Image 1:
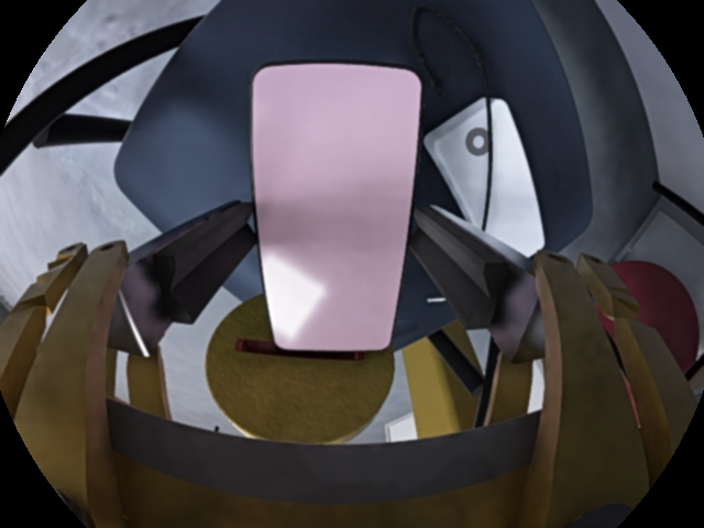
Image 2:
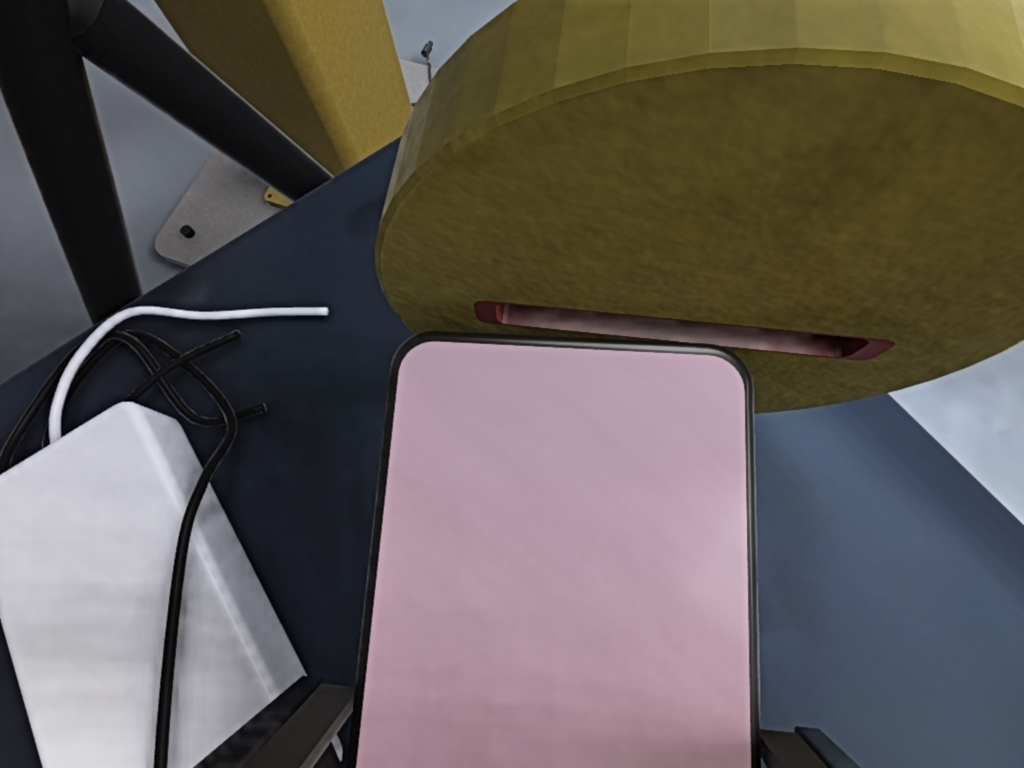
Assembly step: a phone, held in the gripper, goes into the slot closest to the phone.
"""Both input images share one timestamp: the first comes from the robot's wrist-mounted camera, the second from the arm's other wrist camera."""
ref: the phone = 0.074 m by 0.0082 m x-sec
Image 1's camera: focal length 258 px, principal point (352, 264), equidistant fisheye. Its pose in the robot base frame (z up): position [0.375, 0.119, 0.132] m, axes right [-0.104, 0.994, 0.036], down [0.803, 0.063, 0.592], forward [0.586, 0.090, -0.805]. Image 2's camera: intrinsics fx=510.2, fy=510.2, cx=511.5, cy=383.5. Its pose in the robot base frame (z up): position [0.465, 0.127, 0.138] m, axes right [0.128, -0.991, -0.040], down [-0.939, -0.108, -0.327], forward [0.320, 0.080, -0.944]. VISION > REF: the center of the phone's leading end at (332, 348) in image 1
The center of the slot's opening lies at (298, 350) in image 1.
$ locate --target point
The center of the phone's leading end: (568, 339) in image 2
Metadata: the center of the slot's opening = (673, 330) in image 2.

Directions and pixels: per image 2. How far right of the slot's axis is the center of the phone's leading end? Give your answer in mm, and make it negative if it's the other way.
-21

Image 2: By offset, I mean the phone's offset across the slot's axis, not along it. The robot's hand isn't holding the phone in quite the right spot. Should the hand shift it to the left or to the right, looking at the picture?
It should shift it to the right.

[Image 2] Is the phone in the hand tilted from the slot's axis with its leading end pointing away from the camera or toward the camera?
Toward
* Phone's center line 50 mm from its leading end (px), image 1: (332, 281)
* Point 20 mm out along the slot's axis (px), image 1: (296, 331)
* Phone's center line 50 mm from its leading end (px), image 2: (557, 588)
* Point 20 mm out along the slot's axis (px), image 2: (670, 422)
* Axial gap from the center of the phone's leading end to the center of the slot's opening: 4 mm
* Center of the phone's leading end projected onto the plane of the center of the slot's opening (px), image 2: (570, 321)
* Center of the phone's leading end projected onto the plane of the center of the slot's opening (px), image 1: (332, 352)

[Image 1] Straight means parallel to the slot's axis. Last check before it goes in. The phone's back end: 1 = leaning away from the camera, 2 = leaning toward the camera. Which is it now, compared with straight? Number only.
1

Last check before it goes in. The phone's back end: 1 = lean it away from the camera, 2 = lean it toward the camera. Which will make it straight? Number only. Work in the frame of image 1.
2

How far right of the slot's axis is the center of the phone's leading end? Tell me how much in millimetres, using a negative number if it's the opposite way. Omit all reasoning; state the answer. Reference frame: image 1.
22

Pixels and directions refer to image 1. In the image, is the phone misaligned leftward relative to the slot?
No
